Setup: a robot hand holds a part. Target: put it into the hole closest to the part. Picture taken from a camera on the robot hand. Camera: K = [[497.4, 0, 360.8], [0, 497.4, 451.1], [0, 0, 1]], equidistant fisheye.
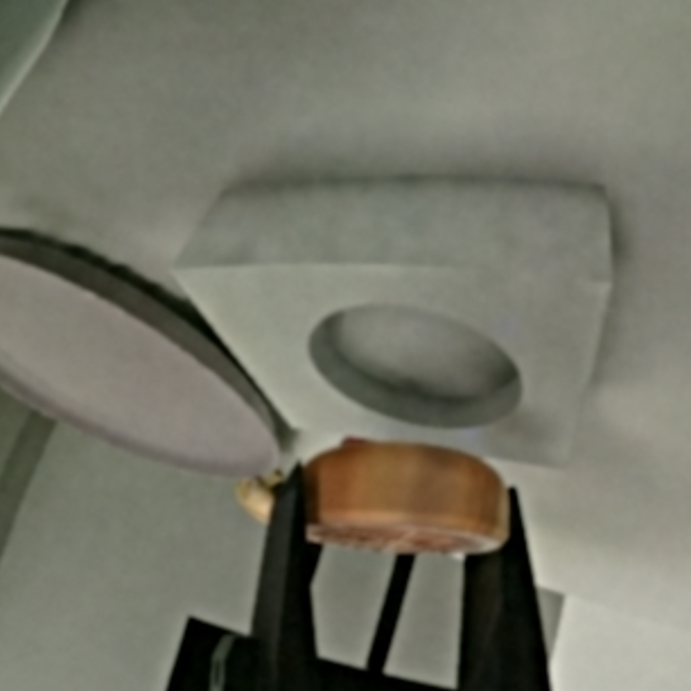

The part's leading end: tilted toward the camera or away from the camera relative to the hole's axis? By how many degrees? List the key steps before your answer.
If it were straight, the part would be seen about 70° from end-on
It's seen about 74° from end-on
Its rear end leans 74 - 70 = 4° away from the camera, so its leading end points toward the camera
Answer: toward, 4°
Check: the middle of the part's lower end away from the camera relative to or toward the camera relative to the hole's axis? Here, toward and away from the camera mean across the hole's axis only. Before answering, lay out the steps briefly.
Leading end at (402, 466), hole at (412, 376)
Gap along the axis ≈ 23.2 mm
Pushed straight in, it lands at (422, 392)
Its miss has a component of 12.8 px away from the camera
Scale that way ≈ 1.77 px/mm
Offset = 12.8 / 1.77 = 7.2 mm
Answer: away
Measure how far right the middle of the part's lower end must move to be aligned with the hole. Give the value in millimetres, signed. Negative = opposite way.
-3.7
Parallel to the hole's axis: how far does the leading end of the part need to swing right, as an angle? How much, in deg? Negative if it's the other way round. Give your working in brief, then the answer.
Leading end at (402, 466)
20 mm back along its center line: (398, 541)
If it were straight, that would be at (383, 537)
The difference has a component of 15.4 px right
At about 3.92 px/mm, that's 15.4 / 3.92 = 3.9 mm
Its rear end leans asin(3.9 / 20) = 11° that way, so its leading end points left
Answer: 11
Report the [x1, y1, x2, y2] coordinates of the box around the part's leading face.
[313, 435, 493, 488]
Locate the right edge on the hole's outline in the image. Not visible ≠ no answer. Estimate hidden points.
(517, 406)
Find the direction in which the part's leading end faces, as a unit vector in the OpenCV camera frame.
[0.08, -0.95, 0.30]
